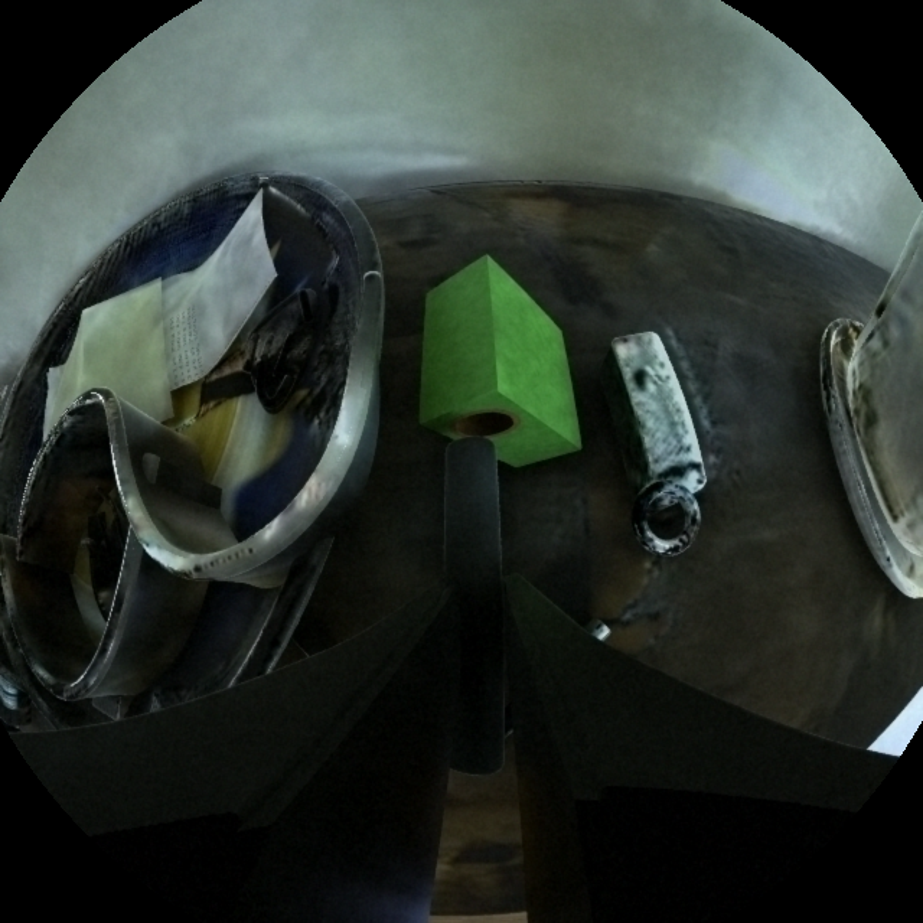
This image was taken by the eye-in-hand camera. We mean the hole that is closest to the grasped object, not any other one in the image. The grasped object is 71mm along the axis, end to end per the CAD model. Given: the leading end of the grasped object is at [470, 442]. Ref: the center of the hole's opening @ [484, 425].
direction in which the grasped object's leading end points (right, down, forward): [-0.01, -0.94, 0.35]
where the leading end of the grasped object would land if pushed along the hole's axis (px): [470, 419]
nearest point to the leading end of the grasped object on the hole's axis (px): [485, 447]
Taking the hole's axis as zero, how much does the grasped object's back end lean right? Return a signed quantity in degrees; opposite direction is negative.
0
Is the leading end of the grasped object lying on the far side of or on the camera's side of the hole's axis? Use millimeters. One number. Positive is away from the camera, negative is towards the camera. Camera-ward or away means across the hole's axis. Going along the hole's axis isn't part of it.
-3.2
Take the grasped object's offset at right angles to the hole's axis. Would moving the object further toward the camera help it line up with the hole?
No
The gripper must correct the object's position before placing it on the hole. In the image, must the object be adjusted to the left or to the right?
To the right
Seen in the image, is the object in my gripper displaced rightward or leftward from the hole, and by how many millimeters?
Leftward, 3.3 mm
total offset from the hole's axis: 4.6 mm
